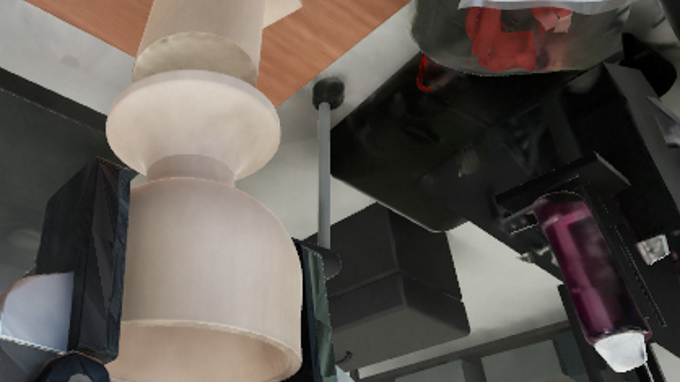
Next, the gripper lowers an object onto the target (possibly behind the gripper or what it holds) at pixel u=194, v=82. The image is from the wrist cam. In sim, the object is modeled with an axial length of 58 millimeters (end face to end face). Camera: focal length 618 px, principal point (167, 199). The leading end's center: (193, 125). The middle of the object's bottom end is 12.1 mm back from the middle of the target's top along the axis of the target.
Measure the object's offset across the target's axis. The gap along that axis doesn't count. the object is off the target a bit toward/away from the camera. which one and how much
away, 2.2 mm

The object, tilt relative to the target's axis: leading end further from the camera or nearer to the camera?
nearer

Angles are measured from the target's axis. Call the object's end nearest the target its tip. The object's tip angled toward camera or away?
toward
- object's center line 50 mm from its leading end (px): (182, 325)
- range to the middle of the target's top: 15.6 cm
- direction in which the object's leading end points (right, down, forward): [0.06, -0.86, 0.50]
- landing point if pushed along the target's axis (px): (193, 88)
